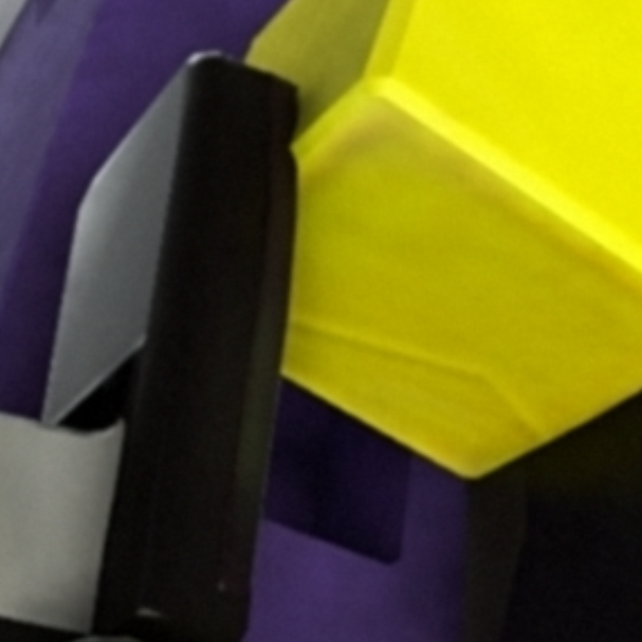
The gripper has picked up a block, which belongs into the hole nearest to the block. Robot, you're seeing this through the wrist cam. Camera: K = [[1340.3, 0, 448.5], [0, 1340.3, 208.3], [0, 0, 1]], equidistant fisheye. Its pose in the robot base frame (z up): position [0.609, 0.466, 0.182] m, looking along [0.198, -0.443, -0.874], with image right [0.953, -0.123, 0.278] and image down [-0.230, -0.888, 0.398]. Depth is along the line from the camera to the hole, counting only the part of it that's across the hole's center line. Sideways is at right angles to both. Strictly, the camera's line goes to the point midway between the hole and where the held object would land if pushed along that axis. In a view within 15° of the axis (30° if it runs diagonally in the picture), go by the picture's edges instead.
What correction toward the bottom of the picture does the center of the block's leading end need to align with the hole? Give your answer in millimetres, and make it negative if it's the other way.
+2.2
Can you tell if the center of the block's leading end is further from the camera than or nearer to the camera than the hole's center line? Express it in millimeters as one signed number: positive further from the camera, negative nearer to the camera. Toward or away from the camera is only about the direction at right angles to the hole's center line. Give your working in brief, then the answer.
Leading end at [355, 257], hole at [267, 356]
Gap along the axis ≈ 14.0 mm
Pushed straight in, it lands at [266, 325]
Its miss has a component of 18.2 px further from the camera
Scale that way ≈ 8.88 px/mm
Offset = 18.2 / 8.88 = 2.0 mm
Final answer: +2.0
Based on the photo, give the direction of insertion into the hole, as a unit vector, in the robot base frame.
[-0.55, -0.62, -0.57]
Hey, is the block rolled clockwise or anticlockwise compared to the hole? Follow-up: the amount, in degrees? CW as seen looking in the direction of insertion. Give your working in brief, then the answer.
Across its leading end, its midline runs from [198, 158] to [500, 347]
Matched to the hole, that would run from [191, 177] to [502, 329]
So it's rolled about 7° clockwise
Final answer: 7° clockwise
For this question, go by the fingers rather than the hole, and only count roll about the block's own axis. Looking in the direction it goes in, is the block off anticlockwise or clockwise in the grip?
clockwise
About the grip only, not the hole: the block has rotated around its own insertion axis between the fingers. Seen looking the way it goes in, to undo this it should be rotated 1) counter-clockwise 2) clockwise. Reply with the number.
1
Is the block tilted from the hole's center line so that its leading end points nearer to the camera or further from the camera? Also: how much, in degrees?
0°
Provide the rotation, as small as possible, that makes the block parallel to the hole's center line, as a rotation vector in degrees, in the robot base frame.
[0, 0, 0]
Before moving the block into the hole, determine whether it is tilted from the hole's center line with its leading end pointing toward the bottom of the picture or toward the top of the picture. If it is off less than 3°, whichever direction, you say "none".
none
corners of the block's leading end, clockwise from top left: [249, 42], [524, 226], [471, 488], [139, 297]
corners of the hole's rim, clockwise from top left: [143, 146], [430, 289], [399, 569], [63, 439]
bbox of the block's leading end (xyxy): [139, 42, 524, 488]
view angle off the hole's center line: 39°
